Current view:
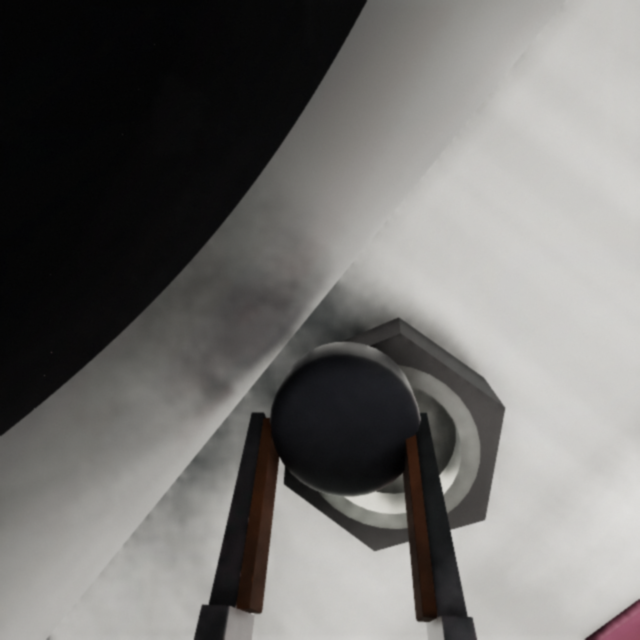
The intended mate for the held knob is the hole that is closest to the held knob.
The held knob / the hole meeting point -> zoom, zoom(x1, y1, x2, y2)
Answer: zoom(200, 200, 560, 560)
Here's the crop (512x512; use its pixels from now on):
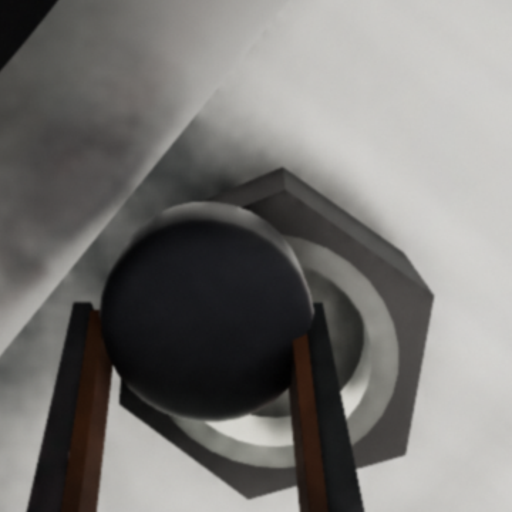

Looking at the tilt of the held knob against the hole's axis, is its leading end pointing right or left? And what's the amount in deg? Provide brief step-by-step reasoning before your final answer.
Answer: Leading end at (207, 292)
20 mm back along its center line: (204, 332)
If it were straight, that would be at (195, 331)
The difference has a component of 8.8 px right
At about 5.1 px/mm, that's 8.8 / 5.1 = 1.7 mm
Its tail end leans asin(1.7 / 20) = 5° that way, so its leading end points left
Final answer: 5 degrees left

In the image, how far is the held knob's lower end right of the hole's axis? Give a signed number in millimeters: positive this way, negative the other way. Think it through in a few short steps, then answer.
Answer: Leading end at (207, 292), hole at (265, 354)
Gap along the axis ≈ 7.2 mm
Pushed straight in, it lands at (210, 280)
Its miss has a component of 64.8 px left
Scale that way ≈ 4.14 px/mm
Offset = 64.8 / 4.14 = 15.7 mm
Final answer: -15.7

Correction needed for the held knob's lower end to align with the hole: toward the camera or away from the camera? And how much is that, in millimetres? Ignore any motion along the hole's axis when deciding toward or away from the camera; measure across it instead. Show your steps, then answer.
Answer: Leading end at (207, 292), hole at (265, 354)
Gap along the axis ≈ 7.2 mm
Pushed straight in, it lands at (210, 280)
Its miss has a component of 64.0 px toward the camera
Scale that way ≈ 3.81 px/mm
Offset = 64.0 / 3.81 = 16.8 mm
Final answer: 16.8 mm away

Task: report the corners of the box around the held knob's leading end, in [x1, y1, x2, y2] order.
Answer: [113, 199, 303, 378]

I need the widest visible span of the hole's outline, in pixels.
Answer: 208

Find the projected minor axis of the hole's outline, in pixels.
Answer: 186

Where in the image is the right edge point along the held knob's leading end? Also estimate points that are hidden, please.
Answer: (302, 304)

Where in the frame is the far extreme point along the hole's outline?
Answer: (252, 444)

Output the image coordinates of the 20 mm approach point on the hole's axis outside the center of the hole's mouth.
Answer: (264, 401)

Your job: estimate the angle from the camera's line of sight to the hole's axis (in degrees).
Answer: 28

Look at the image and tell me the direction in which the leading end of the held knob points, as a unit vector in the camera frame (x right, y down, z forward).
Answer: [0.09, -0.19, 0.98]
